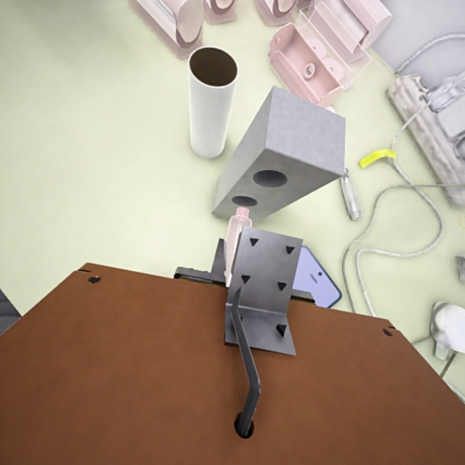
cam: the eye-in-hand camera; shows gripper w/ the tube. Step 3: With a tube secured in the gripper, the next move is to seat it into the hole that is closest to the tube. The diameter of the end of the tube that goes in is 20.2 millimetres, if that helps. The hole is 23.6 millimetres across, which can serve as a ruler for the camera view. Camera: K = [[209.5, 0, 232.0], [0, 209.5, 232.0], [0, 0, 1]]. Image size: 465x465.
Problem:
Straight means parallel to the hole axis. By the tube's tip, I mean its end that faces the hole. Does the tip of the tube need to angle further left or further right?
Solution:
Further left
